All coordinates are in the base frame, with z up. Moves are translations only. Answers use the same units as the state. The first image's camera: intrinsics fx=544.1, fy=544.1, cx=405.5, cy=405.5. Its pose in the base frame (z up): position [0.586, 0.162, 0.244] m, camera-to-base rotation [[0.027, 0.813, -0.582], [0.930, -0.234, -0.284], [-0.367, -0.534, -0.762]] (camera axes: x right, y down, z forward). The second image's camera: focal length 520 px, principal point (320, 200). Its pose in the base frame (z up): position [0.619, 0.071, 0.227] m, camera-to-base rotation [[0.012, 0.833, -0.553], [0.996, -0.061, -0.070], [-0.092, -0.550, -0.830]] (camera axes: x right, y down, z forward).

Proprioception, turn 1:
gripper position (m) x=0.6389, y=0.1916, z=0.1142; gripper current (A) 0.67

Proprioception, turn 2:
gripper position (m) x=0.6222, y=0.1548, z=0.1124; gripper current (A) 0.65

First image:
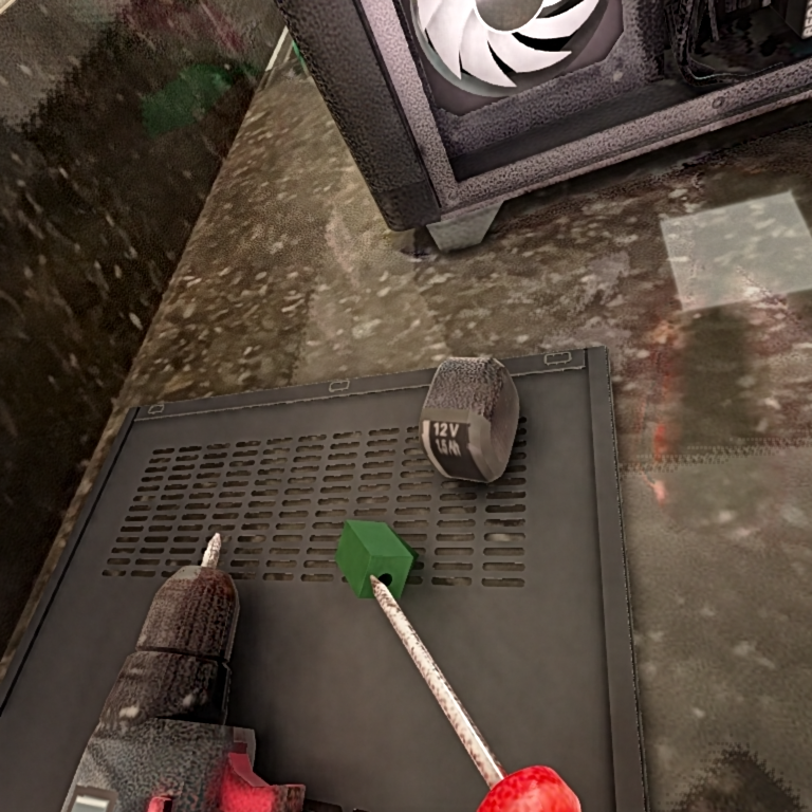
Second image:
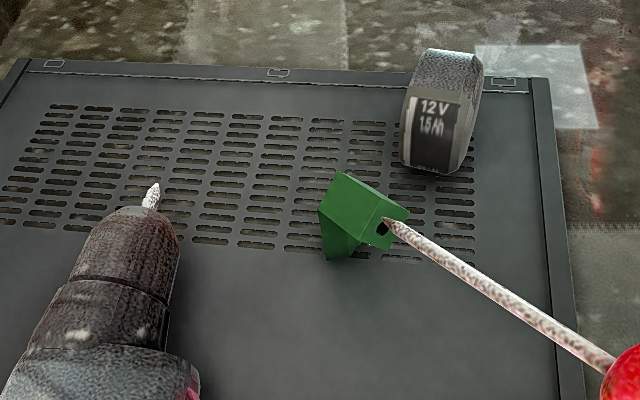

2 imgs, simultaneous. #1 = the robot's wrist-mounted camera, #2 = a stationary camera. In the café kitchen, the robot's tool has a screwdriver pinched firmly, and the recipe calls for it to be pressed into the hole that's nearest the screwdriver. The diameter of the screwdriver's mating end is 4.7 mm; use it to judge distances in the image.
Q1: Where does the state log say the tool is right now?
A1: x=0.6222, y=0.1548, z=0.1124
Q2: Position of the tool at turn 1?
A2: x=0.6389, y=0.1916, z=0.1142
